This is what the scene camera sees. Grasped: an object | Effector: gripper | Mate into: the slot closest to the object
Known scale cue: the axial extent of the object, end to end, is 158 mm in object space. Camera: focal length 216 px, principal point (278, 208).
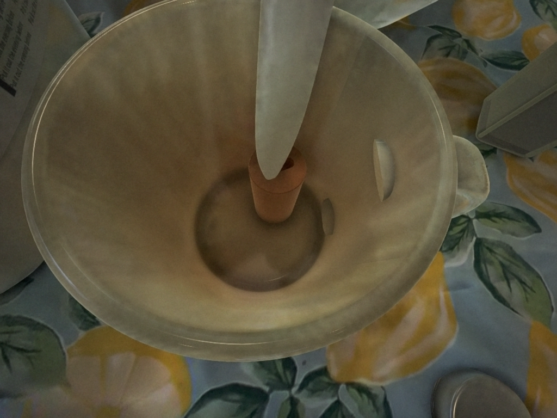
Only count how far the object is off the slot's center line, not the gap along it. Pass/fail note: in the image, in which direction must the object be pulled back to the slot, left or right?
Right
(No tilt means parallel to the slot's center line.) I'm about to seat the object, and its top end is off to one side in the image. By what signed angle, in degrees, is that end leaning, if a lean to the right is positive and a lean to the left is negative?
4°
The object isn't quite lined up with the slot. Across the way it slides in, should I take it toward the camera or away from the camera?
away
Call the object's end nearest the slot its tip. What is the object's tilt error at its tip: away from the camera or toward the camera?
The tip is off by 8° toward the camera.
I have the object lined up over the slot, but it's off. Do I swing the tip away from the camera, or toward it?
Away from the camera.
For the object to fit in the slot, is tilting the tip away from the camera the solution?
Yes
